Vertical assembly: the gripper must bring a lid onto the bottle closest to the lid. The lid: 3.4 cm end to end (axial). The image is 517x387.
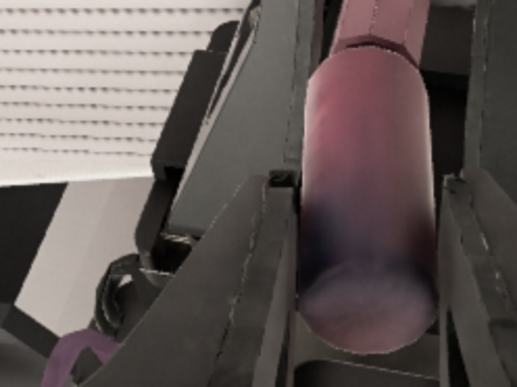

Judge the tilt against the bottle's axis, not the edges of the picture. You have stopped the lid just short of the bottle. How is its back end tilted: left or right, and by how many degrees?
Right, 8°
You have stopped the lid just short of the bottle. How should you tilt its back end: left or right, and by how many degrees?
Left, 8°
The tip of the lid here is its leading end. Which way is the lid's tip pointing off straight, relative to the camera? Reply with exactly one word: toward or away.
away
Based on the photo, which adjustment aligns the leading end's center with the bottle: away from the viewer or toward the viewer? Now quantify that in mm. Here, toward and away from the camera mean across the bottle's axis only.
away, 0.3 mm
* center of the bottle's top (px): (373, 62)
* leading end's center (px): (366, 93)
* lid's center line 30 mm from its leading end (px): (368, 281)
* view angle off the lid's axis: 39°
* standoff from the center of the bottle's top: 5.3 mm
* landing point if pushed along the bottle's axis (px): (372, 61)
